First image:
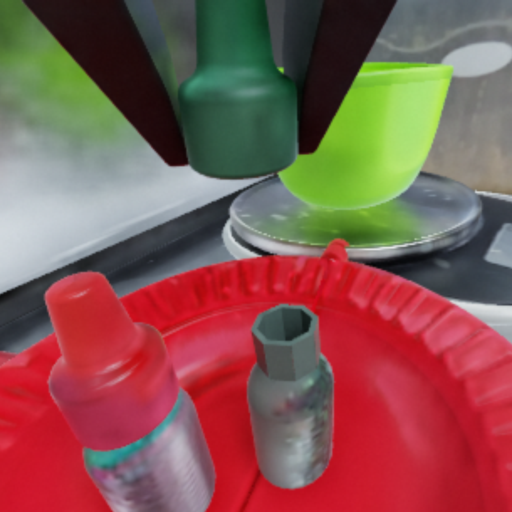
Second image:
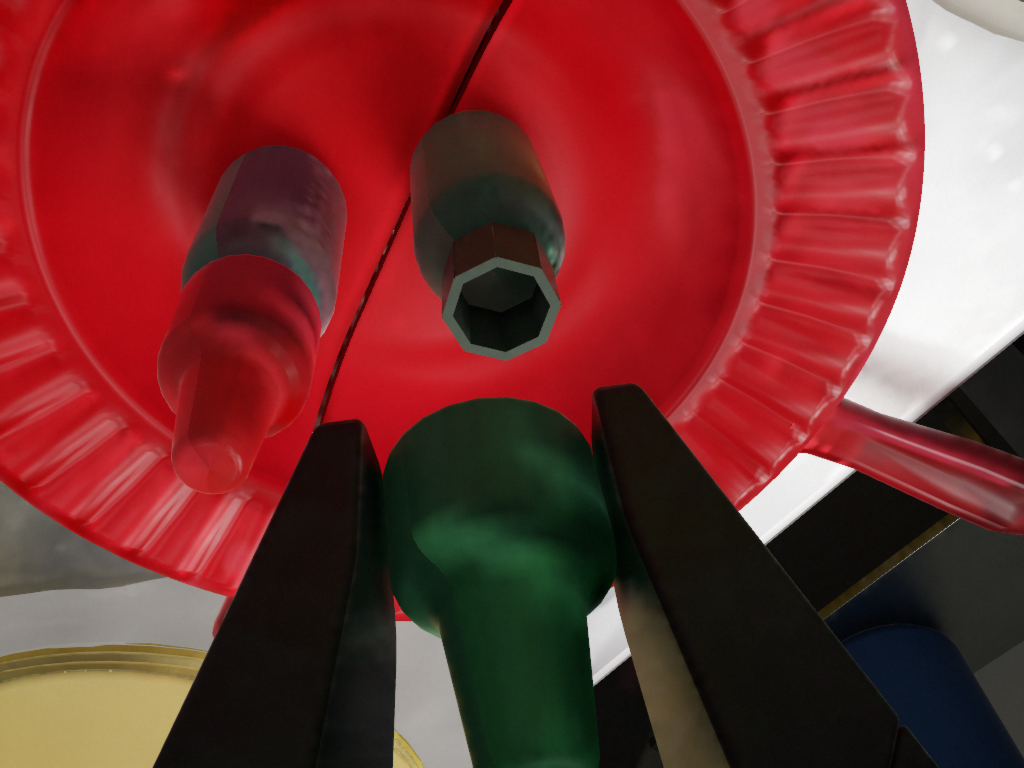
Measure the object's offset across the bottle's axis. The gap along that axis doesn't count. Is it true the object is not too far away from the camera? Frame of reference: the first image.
No
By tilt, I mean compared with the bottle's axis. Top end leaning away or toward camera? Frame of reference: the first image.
toward
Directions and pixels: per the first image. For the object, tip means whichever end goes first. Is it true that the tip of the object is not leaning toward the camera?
Yes
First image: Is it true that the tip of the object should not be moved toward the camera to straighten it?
No
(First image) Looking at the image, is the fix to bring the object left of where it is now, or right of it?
The fix is to bring it right.
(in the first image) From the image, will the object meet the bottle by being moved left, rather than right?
No
